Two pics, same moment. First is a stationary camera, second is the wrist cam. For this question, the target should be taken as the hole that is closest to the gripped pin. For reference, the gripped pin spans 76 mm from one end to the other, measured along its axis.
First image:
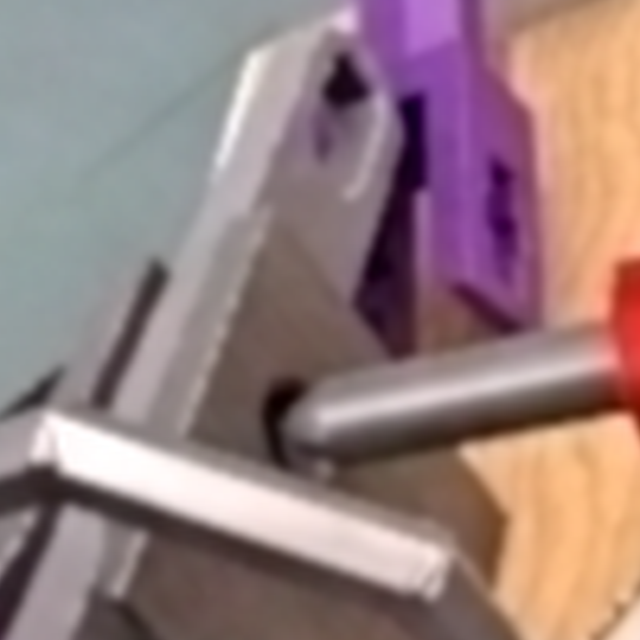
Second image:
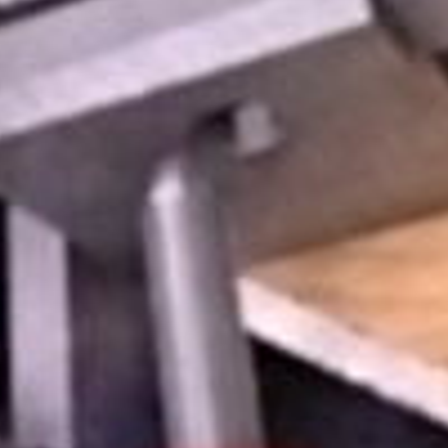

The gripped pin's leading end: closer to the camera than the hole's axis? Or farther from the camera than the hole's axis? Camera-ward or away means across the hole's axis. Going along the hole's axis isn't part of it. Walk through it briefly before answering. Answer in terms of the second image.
The second image: leading end at x=179, y=162, hole at x=238, y=128
The first image: leading end at x=295, y=432, hole at x=298, y=431
Let g be the gap along the axis, d the offset away from the second image's camera, and s the offset to the right in the second image
s ≈ -6.5 mm
In the second image it looks 2.8 mm out along the axis: 0.89 g + 0.45 d + 0.01 s = 2.8
In the first image it looks 0.0 mm across the axis (down is positive): 0.96 d - 0.27 s = 0.0
Solving: g = 4.1 mm, d = -1.8 mm
=> Closer
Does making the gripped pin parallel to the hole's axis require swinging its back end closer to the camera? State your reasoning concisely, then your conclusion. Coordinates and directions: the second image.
Leading end at x=179, y=162
20 mm back along its center line: x=203, y=349
If it were straight, that would be at x=192, y=346
The difference has a component of 4.7 px farther from the camera
At about 3.1 px/mm, that's 4.7 / 3.1 = 1.5 mm
Its back end leans asin(1.5 / 20) = 4° that way, so its leading end points closer to the camera
=> Yes
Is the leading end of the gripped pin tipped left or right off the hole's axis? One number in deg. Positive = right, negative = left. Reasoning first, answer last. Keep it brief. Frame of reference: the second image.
Leading end at x=179, y=162
20 mm back along its center line: x=203, y=349
If it were straight, that would be at x=192, y=346
The difference has a component of 10.3 px right
At about 10.34 px/mm, that's 10.3 / 10.34 = 1.0 mm
Its back end leans asin(1.0 / 20) = 3° that way, so its leading end points left
=> -3
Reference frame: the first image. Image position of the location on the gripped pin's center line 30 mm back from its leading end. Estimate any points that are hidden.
x=605, y=368
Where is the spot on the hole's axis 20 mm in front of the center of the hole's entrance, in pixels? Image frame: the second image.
x=255, y=307
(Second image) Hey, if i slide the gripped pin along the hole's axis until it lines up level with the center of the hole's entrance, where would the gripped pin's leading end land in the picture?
x=176, y=126
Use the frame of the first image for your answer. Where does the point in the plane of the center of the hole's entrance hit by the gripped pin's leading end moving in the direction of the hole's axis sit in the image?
x=259, y=442
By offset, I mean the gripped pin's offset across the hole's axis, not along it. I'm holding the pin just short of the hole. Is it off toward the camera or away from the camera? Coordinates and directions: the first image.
It's off toward the camera.
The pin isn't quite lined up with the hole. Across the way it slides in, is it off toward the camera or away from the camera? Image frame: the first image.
toward
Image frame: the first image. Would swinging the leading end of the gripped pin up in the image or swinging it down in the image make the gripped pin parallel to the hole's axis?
Down
